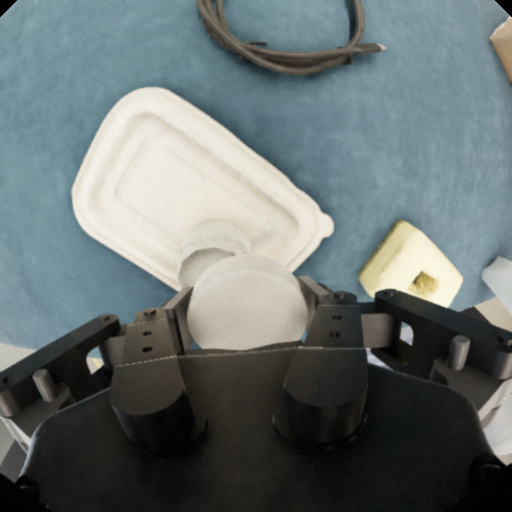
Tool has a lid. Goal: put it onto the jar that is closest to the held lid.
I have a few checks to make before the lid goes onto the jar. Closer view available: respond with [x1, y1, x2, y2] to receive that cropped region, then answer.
[130, 170, 350, 390]
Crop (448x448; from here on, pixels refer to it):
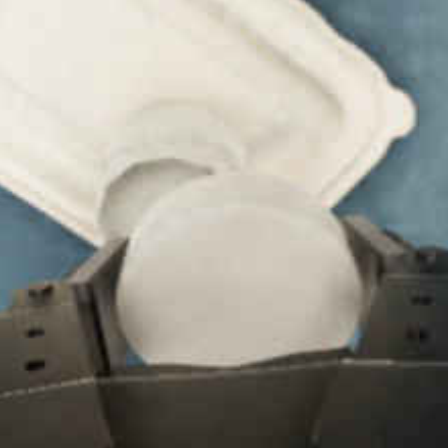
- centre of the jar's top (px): (169, 224)
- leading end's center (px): (238, 272)
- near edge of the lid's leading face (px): (245, 170)
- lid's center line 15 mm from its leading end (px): (240, 313)
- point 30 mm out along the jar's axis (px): (162, 288)
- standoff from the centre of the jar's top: 33 mm
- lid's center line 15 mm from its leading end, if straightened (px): (241, 315)
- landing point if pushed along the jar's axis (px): (232, 203)
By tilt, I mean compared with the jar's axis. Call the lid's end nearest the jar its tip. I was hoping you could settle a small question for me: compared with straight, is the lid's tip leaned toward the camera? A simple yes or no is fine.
No
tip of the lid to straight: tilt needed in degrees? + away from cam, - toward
-2°
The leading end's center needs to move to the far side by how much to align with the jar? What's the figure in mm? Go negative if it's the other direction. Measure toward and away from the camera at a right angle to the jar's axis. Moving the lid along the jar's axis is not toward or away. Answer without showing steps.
8
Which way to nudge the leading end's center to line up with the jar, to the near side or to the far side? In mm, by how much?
far side, 8 mm
